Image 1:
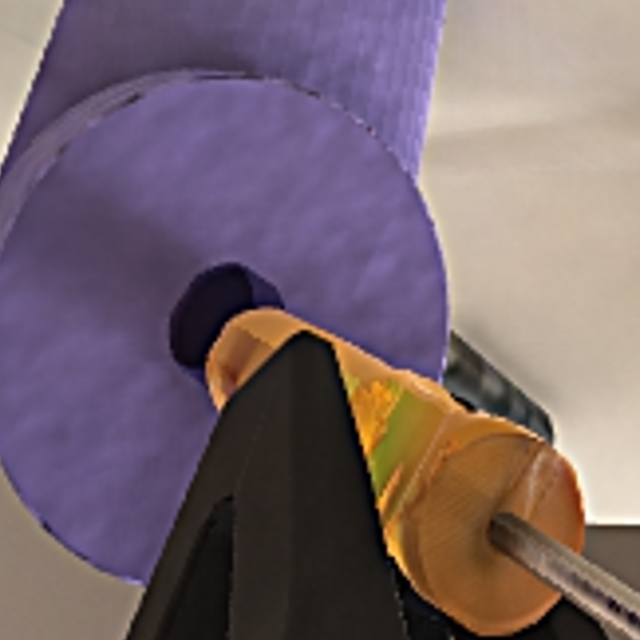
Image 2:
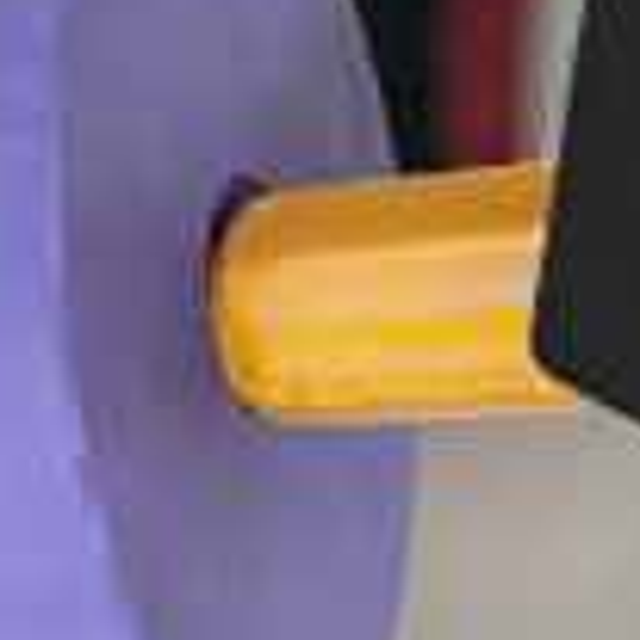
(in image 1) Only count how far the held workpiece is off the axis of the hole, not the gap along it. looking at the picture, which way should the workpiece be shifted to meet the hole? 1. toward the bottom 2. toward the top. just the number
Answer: 2

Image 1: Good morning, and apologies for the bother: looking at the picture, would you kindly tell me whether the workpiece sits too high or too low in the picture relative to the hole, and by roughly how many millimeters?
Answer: Too low, by 4 mm

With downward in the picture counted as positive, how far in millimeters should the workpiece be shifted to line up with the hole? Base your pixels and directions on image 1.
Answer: -4 mm

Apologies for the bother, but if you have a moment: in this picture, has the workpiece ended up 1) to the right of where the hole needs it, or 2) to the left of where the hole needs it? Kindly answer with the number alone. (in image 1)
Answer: 1
